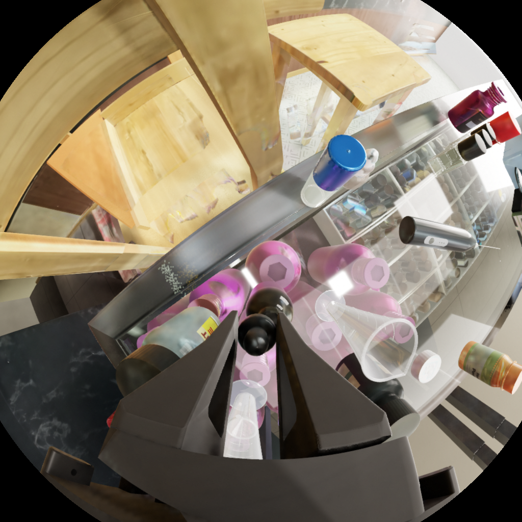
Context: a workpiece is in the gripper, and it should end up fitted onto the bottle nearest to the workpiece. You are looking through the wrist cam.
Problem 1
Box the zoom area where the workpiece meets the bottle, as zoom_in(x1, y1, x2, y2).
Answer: zoom_in(220, 300, 320, 400)
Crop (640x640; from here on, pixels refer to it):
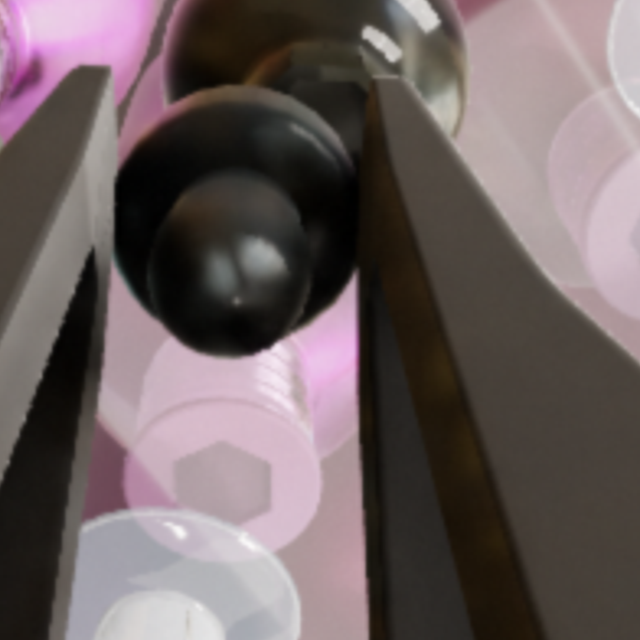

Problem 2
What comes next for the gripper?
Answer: Tilt the workpiece's rear end 9° further from the camera, pivoting on its leading end. Move the workpiece 8.0 mm to the right and 3.9 mm nearer to the camera. Then guide it straight on.

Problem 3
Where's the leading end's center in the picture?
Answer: (238, 199)

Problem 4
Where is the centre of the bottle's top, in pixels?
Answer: (323, 146)

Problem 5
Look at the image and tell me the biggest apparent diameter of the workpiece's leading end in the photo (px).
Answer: 237 px

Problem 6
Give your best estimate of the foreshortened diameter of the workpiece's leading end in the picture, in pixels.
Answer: 226 px

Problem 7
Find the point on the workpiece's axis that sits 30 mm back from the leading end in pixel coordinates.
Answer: (228, 282)

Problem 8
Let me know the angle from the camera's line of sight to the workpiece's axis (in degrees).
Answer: 12°

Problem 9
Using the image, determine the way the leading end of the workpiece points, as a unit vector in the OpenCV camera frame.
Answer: [0.01, 0.13, 0.99]

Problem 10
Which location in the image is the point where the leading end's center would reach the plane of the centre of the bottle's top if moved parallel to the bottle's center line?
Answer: (239, 185)

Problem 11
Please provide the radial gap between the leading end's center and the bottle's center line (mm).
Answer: 8.9 mm
